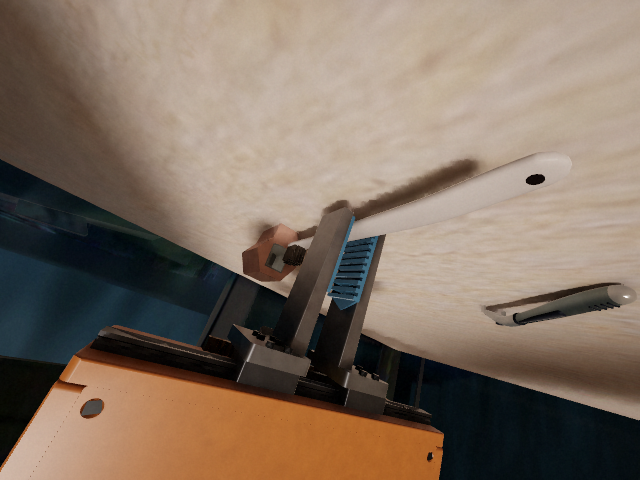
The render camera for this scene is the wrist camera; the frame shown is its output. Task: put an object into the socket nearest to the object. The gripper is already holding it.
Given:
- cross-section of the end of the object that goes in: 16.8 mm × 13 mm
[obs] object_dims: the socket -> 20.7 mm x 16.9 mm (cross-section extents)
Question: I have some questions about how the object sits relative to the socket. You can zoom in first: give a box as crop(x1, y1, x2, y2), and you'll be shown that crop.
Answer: crop(230, 200, 330, 300)
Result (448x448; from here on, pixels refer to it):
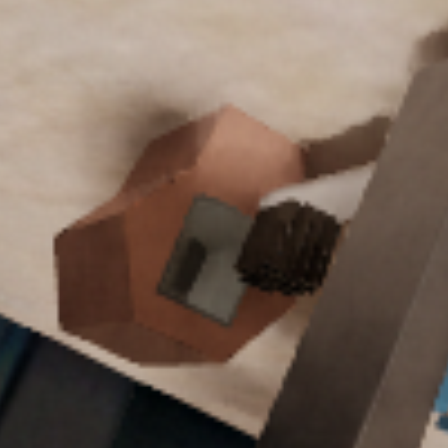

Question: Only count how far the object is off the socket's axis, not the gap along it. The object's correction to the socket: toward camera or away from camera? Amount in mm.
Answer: Toward camera, 1.5 mm.

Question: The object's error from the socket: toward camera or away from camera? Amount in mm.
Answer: Away from camera, 1.5 mm.

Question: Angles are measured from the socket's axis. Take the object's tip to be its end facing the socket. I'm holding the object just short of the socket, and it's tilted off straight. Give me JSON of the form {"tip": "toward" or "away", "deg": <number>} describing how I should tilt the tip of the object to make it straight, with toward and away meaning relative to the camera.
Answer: {"tip": "toward", "deg": 3}

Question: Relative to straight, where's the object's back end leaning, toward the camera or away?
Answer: It's leaning toward the camera.

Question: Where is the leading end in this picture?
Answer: (266, 248)

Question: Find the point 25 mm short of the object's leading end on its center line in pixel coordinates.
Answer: (325, 232)

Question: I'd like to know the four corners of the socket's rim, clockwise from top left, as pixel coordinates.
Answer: (199, 195), (267, 232), (230, 323), (158, 287)

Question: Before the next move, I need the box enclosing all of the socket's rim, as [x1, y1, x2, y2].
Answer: [158, 195, 267, 323]

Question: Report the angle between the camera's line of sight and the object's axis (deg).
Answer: 24°

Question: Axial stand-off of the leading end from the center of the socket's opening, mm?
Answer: 19.7 mm

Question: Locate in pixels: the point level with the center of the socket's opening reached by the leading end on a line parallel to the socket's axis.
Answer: (221, 257)

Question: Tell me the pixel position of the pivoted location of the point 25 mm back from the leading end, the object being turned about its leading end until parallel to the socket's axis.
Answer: (333, 233)
